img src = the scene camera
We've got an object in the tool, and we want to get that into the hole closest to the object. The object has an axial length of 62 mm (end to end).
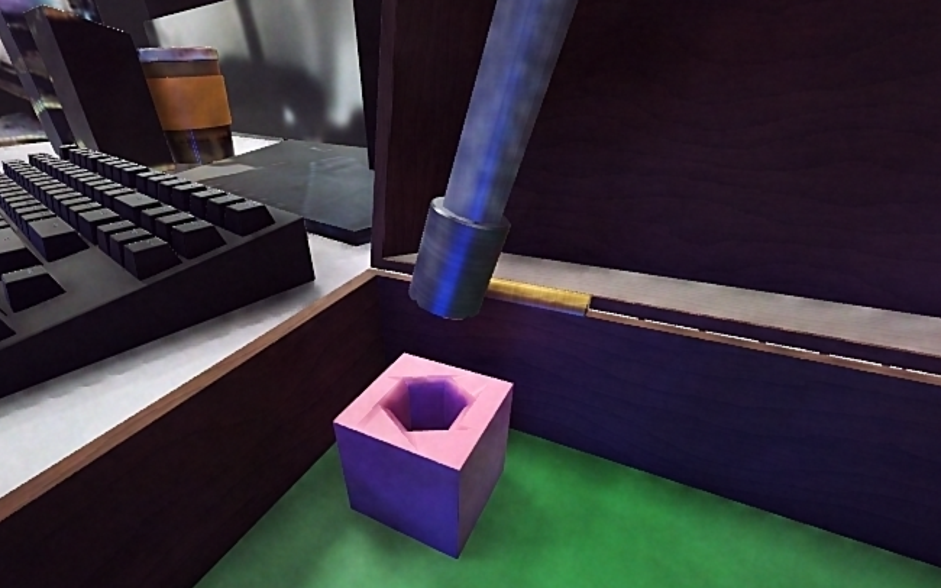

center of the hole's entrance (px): [426, 401]
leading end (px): [443, 300]
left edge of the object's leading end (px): [408, 292]
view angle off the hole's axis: 51°
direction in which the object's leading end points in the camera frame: [-0.23, 0.77, 0.59]
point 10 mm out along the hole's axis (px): [425, 358]
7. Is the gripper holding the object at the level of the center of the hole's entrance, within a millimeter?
no
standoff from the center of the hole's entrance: 22.7 mm
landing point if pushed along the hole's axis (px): [444, 411]
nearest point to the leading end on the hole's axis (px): [423, 292]
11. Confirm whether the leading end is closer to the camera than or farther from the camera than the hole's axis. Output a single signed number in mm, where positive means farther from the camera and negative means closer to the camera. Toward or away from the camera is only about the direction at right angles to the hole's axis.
-3.0
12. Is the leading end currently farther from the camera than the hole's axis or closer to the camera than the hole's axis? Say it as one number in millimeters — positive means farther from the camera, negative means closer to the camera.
-3.0
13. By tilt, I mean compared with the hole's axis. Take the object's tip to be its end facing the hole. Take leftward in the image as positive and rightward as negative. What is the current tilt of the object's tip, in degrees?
16°
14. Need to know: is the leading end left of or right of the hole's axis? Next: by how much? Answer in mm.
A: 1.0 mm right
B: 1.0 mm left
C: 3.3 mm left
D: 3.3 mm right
D
